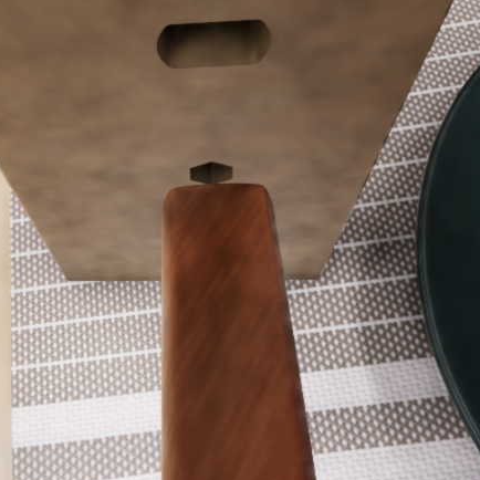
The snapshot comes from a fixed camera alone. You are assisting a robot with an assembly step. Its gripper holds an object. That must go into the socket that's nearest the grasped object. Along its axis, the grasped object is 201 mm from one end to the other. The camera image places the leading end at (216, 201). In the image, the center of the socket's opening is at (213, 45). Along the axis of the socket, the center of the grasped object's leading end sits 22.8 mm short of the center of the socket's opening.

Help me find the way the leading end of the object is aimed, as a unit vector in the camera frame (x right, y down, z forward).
[0.07, -0.63, 0.77]
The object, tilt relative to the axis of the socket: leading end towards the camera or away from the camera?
away
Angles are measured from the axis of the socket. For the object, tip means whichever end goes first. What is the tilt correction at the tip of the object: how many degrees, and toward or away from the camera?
27° toward the camera
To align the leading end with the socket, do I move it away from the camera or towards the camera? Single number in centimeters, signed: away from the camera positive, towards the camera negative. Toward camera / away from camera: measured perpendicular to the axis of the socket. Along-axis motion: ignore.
-0.87
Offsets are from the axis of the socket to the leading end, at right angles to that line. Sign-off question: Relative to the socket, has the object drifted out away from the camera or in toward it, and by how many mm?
Out away from the camera, 8.7 mm
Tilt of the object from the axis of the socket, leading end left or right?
left
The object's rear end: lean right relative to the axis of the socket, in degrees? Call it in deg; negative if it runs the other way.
2
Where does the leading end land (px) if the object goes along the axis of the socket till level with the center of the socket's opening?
(212, 79)
